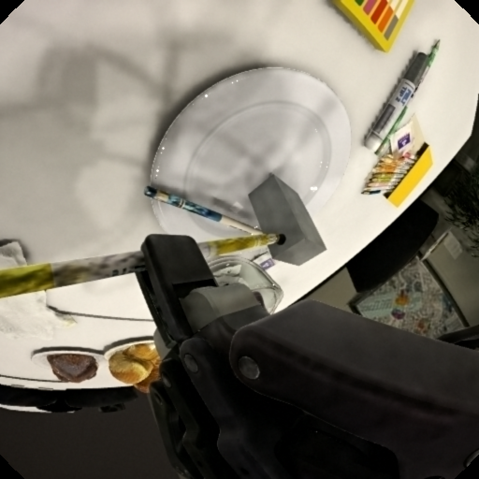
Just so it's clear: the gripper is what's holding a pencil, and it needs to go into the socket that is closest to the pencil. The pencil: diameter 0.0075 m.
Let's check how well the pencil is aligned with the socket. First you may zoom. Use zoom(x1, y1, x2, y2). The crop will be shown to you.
zoom(230, 180, 330, 280)
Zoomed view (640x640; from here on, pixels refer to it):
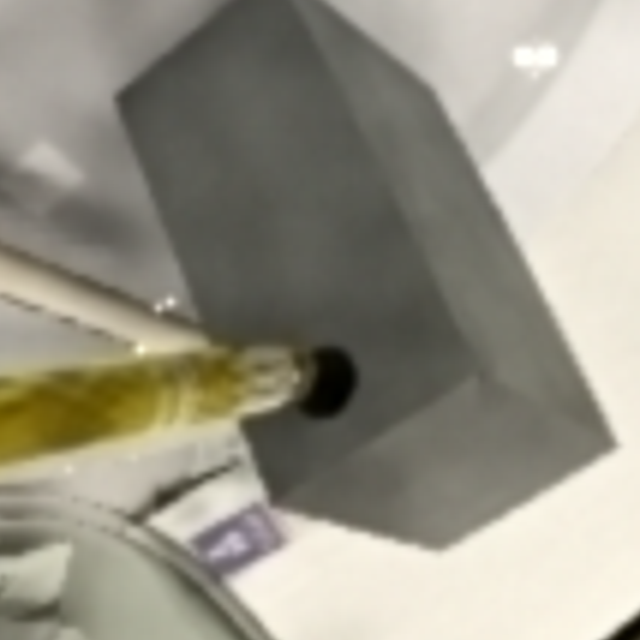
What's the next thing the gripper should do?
Tilt the pencil's tail end 14° up in the image and 13° away from the camera, pivoting on its leading end. Then slide it straight in.
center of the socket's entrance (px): (324, 382)
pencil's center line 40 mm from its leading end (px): (91, 404)
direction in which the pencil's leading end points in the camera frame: [0.57, -0.08, 0.82]
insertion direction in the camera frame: [0.66, 0.22, 0.72]
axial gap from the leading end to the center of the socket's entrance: 7.6 mm
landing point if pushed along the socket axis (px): (325, 384)
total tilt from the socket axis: 19°
